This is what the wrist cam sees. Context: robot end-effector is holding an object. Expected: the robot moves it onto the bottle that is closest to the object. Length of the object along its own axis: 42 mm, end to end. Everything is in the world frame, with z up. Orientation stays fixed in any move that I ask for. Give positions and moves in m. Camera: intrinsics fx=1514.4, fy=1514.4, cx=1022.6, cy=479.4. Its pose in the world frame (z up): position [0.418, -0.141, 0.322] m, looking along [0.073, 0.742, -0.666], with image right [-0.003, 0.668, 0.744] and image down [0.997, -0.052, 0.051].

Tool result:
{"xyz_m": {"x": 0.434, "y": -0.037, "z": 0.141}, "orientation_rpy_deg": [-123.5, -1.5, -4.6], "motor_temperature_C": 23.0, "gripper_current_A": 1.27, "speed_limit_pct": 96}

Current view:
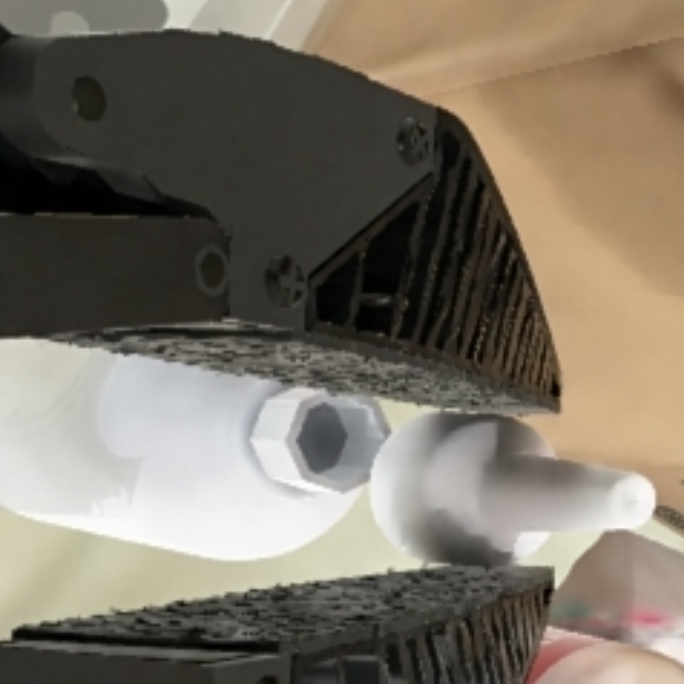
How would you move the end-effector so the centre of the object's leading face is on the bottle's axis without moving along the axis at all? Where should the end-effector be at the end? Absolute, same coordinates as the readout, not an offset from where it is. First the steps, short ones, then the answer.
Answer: Now at {"x": 0.434, "y": -0.037, "z": 0.141}
Move by {"x": -0.005, "y": -0.003, "z": 0.000}
x: 0.434 - 0.005 = 0.429
y: -0.037 - 0.003 = -0.040
z: 0.141 + 0.000 = 0.141
So: {"x": 0.429, "y": -0.040, "z": 0.141}

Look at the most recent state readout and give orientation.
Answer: [-123.5, -1.5, -4.6]

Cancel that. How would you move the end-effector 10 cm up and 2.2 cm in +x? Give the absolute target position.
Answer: {"x": 0.456, "y": -0.037, "z": 0.241}
